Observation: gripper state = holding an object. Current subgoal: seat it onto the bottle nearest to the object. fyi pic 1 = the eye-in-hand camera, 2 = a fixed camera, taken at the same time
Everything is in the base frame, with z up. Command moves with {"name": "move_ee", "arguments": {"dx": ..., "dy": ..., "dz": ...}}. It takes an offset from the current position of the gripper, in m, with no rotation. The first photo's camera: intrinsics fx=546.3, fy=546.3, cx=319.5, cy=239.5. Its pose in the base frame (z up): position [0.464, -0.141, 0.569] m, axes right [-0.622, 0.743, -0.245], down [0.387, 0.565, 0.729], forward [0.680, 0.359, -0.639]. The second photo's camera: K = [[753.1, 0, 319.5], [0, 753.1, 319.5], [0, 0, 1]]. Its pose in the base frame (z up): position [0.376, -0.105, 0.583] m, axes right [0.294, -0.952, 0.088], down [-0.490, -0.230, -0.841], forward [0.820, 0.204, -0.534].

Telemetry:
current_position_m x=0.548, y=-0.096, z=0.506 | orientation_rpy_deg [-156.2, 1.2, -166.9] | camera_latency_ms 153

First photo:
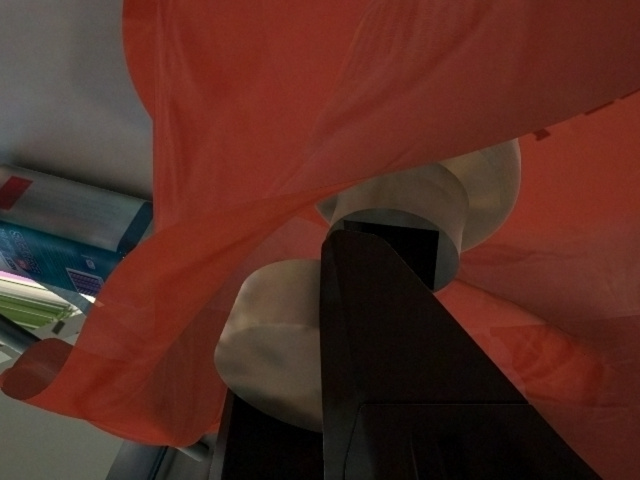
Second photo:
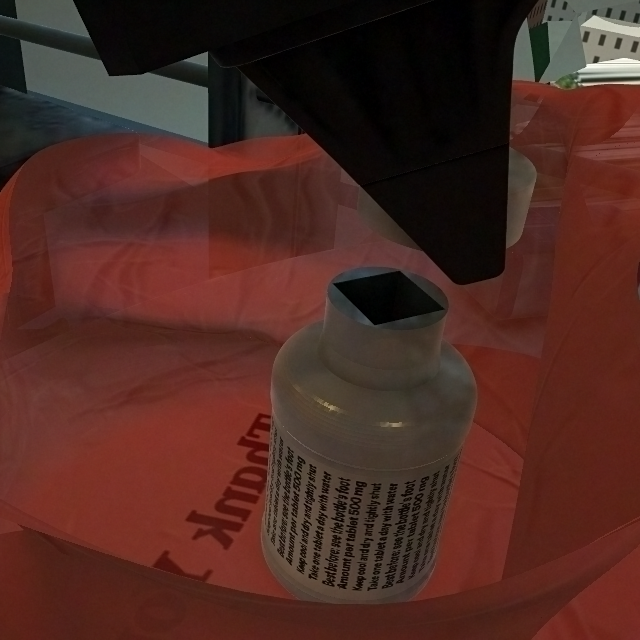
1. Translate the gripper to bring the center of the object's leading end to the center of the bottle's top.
{"name": "move_ee", "arguments": {"dx": -0.002, "dy": 0.009, "dz": -0.023}}
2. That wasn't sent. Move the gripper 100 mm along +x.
{"name": "move_ee", "arguments": {"dx": 0.100, "dy": 0.000, "dz": 0.000}}
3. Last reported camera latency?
153 ms
